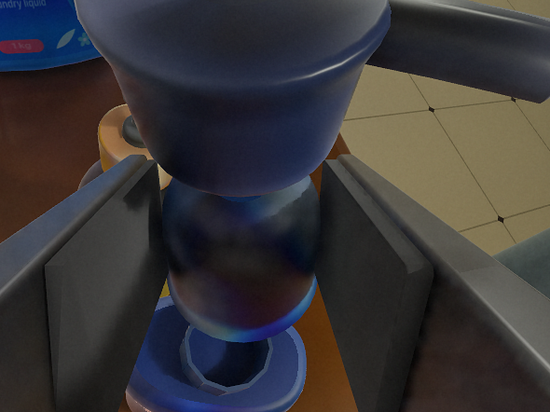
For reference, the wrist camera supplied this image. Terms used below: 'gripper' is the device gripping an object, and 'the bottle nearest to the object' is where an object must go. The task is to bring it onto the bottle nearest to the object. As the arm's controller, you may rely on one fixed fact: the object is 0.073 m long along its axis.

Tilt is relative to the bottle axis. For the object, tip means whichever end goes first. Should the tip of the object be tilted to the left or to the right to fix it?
The tip should be tilted to the left.
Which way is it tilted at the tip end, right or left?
right
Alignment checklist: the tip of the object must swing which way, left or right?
left
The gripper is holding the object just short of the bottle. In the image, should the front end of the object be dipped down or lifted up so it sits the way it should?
up
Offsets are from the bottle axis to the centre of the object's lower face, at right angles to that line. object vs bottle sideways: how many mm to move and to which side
5.5 mm, right
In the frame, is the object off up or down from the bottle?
up
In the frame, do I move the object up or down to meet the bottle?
down
